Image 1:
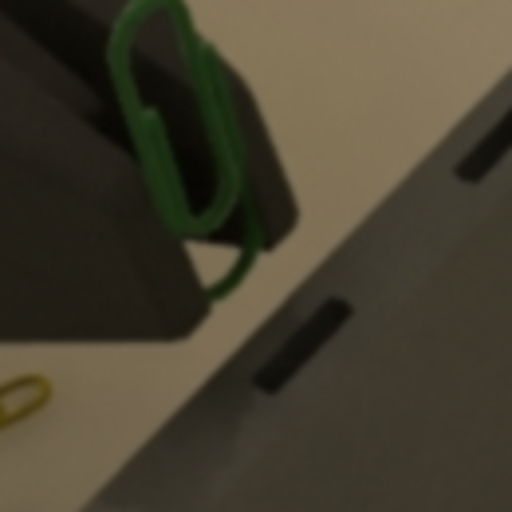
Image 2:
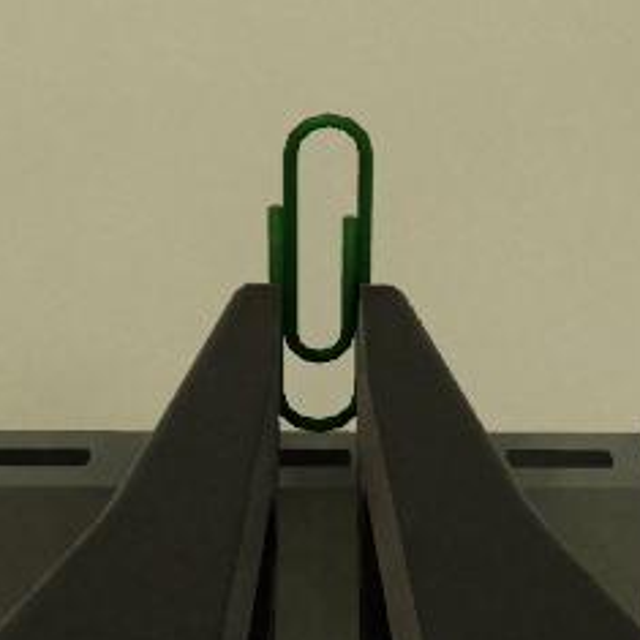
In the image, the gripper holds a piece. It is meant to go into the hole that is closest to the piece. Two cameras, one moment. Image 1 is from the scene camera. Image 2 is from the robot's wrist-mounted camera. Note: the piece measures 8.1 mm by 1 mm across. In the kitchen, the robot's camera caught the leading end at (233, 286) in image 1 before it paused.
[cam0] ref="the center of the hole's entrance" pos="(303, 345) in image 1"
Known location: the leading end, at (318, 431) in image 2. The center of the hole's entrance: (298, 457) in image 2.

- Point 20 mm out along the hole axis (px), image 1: (259, 164)
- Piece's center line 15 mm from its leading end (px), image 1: (190, 145)
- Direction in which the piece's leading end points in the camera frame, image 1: [0.20, 0.74, 0.64]
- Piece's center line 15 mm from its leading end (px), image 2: (319, 275)
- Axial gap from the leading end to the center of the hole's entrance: 6 mm
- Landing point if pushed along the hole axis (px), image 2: (318, 488)
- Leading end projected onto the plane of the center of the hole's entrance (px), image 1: (246, 334)
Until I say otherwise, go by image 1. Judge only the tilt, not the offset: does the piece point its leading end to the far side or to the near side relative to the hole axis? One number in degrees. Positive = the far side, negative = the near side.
-2
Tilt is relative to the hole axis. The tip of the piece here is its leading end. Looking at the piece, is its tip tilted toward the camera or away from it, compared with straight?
toward
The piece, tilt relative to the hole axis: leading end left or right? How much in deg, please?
1° right
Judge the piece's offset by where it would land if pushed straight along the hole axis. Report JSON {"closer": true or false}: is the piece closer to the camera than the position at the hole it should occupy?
{"closer": false}
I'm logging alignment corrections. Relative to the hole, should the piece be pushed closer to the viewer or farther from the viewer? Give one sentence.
It should be pushed closer to the viewer.
